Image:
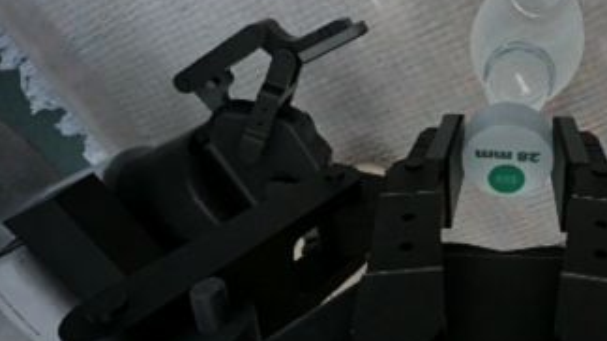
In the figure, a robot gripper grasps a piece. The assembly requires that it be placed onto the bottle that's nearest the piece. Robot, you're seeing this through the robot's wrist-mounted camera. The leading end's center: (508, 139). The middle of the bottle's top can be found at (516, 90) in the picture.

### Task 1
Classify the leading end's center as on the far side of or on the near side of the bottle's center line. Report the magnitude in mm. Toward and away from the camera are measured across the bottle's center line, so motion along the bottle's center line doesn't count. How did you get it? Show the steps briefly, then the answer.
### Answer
Leading end at (508, 139), bottle at (516, 90)
Gap along the axis ≈ 33.9 mm
Pushed straight on, it lands at (515, 101)
Its miss has a component of 10.7 px to the far side
Scale that way ≈ 2.23 px/mm
Offset = 10.7 / 2.23 = 4.8 mm
Final answer: 4.8 mm to the far side
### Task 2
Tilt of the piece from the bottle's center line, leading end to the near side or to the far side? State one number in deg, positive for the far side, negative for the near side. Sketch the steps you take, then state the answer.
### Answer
If it were straight, the piece would be seen about 28° from end-on
It's seen about 35° from end-on
Its rear end leans 35 - 28 = 7° to the far side, so its leading end points to the near side
Final answer: -7
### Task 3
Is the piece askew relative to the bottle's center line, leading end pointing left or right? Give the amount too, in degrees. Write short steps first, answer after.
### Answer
Leading end at (508, 139)
10 mm back along its center line: (507, 156)
If it were straight, that would be at (505, 153)
The difference has a component of 3.1 px right
At about 3.03 px/mm, that's 3.1 / 3.03 = 1.0 mm
Its rear end leans asin(1.0 / 10) = 6° that way, so its leading end points left
Final answer: 6° left
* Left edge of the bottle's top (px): (485, 83)
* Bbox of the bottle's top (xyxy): [485, 60, 548, 119]
